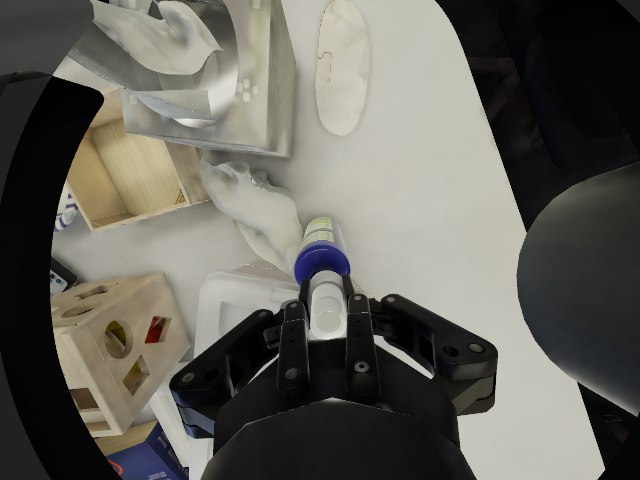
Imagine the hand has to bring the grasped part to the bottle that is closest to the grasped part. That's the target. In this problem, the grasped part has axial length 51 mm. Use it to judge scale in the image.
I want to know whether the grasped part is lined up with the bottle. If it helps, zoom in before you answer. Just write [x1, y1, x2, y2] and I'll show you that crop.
[260, 240, 360, 340]
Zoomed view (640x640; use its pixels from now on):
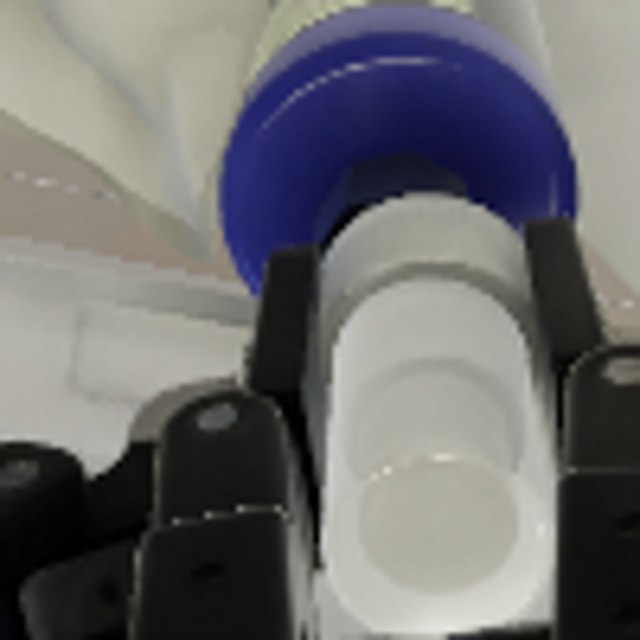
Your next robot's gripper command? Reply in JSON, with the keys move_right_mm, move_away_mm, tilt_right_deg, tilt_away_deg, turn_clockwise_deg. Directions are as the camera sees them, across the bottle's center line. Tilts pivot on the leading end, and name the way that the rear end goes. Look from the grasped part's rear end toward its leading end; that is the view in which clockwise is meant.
{"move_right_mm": -3.8, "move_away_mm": -1.7, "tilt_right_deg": -1, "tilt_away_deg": 0, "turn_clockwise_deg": 0}
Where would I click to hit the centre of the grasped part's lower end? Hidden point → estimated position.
(427, 295)
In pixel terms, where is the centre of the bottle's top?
(397, 273)
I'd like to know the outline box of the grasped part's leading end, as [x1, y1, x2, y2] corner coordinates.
[316, 193, 537, 393]
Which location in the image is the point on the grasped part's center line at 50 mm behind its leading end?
(439, 548)
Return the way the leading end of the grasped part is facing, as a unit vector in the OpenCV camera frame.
[0.01, -0.28, 0.96]
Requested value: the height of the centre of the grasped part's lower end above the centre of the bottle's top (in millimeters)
2.8 mm
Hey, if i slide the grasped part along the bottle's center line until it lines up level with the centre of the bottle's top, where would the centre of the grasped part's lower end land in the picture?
(426, 285)
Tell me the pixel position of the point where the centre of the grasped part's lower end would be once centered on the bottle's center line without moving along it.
(396, 283)
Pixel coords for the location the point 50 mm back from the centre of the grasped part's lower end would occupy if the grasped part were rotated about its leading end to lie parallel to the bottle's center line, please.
(431, 550)
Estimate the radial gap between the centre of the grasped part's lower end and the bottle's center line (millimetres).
4.1 mm
